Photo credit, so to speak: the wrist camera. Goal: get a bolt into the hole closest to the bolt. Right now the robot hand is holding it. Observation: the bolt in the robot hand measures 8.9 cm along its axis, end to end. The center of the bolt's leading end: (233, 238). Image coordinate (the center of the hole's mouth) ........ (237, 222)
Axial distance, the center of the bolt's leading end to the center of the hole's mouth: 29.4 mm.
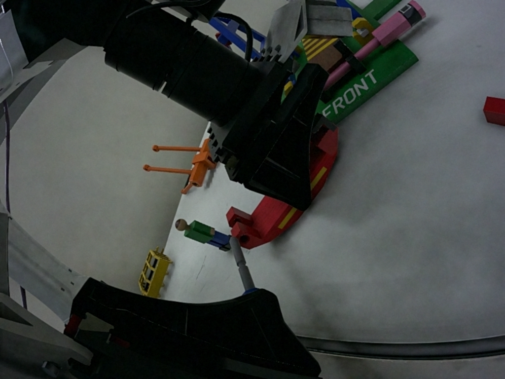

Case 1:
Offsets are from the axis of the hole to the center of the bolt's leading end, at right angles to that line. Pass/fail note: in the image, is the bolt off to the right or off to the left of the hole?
Off to the left

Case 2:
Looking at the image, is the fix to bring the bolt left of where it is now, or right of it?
The fix is to bring it right.

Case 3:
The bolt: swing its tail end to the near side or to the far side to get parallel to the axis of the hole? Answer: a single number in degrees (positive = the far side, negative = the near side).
0

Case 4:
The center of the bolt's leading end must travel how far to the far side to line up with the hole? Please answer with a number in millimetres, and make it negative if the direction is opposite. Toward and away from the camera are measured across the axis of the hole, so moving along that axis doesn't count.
6

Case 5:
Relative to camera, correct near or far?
Far
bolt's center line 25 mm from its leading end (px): (239, 256)
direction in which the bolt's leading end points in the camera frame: [-0.26, -0.45, 0.86]
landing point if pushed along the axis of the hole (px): (227, 220)
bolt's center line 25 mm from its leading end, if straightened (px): (239, 256)
